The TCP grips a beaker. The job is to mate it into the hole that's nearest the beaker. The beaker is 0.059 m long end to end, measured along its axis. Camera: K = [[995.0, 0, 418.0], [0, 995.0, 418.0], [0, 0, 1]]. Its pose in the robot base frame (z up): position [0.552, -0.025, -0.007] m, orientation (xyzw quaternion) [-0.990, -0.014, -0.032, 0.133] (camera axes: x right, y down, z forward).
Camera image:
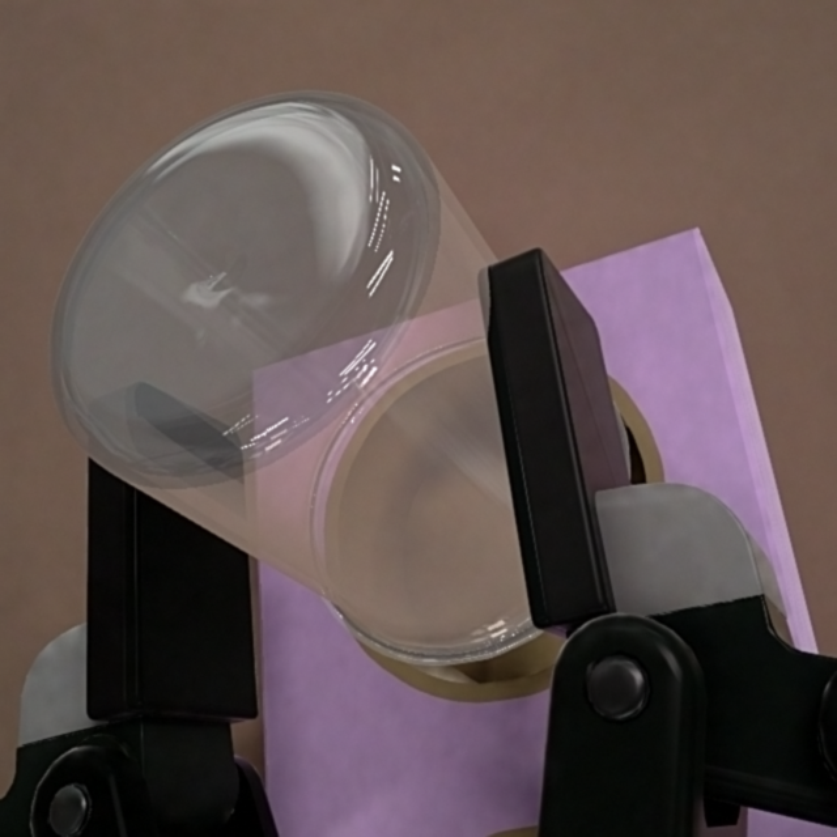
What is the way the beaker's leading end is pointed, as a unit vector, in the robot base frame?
[0.50, -0.21, -0.84]

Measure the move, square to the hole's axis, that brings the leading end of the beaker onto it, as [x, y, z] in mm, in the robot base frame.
[-0.9, -0.2, -0.5]

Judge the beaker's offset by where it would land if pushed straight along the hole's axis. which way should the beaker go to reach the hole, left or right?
left

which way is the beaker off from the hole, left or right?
right

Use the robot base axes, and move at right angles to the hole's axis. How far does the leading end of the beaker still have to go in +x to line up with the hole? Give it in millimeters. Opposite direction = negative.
-0.9

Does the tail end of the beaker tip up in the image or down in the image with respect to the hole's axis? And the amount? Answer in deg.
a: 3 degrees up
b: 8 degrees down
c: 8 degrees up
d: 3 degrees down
c

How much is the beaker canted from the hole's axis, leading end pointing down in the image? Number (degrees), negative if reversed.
8

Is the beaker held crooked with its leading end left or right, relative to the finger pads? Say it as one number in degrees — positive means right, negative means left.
0

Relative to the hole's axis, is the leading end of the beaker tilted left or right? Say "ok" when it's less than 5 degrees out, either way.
ok

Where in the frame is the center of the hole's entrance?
(483, 507)

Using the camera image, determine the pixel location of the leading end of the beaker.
(461, 487)

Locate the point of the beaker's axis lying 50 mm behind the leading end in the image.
(261, 297)

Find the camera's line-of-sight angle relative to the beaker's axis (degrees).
34 degrees

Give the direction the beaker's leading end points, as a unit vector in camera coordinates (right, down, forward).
[0.44, 0.44, 0.78]

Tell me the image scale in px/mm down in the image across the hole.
6.4

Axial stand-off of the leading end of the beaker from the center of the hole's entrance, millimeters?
10.9 mm

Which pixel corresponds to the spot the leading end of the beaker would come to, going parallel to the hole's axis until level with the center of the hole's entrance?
(489, 505)
